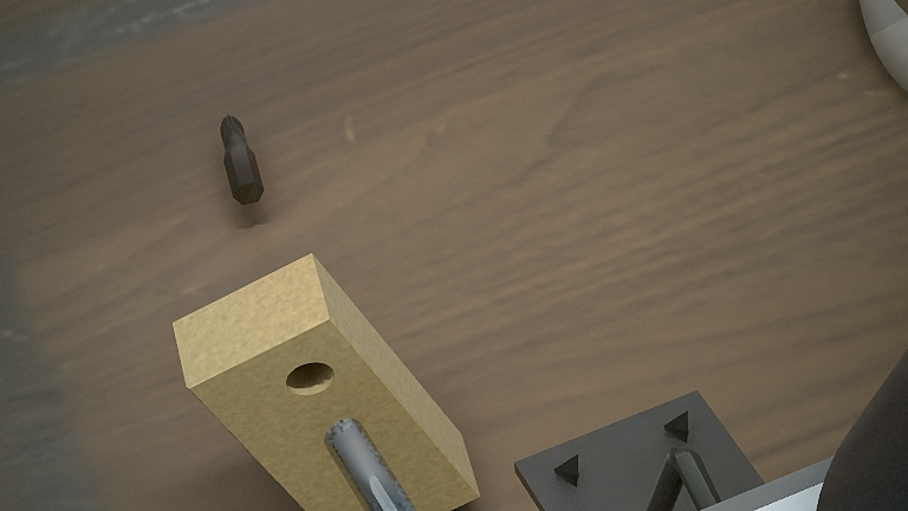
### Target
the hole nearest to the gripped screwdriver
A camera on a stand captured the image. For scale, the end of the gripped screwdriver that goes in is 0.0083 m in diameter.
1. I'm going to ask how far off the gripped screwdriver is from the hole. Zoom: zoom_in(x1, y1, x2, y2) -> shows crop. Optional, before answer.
zoom_in(210, 281, 440, 511)
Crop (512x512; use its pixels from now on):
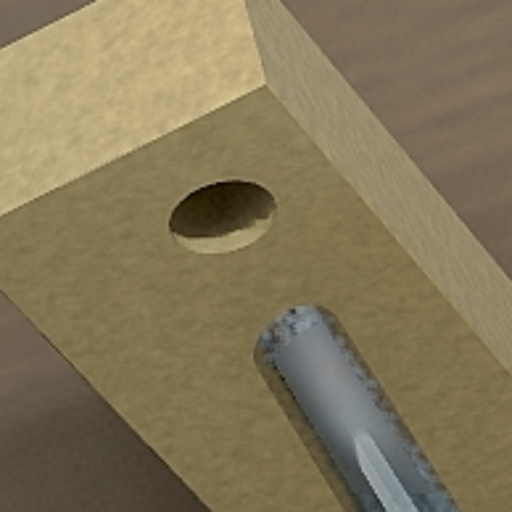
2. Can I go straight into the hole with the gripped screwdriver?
No. Tilt the gripped screwdriver's back end 12.1° to the left and 7.8° further from the camera, pivoting on its leading end. Move the gripped screwdriver 3 mm to the left and 2 mm further from the camera. Then guide it straight in.
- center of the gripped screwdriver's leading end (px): (297, 342)
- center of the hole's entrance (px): (223, 217)
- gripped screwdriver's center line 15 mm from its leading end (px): (363, 449)
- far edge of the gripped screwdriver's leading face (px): (306, 375)
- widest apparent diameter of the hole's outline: 110 px
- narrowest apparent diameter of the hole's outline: 70 px
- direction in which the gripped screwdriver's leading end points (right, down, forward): [-0.41, -0.56, 0.72]
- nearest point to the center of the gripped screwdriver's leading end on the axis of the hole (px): (261, 364)
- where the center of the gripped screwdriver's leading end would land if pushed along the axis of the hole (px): (257, 195)
